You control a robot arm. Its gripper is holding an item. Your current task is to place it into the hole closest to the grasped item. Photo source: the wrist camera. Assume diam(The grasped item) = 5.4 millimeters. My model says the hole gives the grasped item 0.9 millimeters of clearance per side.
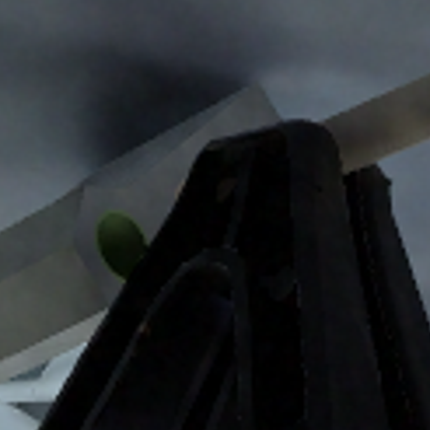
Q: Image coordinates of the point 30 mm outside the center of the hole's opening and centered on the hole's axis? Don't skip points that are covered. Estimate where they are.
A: (345, 132)

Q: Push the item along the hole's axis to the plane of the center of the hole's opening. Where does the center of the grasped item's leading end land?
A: (103, 252)

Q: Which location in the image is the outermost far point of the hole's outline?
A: (143, 235)

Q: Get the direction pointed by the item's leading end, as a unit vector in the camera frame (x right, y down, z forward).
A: [-0.77, 0.41, 0.49]

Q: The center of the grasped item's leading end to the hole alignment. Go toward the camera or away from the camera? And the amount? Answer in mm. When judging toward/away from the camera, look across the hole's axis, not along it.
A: Away, 3.2 mm

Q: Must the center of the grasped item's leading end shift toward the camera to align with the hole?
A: No

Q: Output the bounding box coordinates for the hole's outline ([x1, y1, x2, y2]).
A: [97, 213, 147, 279]

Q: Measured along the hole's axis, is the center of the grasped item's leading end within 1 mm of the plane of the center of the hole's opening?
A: No

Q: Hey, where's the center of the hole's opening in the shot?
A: (123, 245)

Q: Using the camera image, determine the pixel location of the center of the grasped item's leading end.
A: (192, 207)
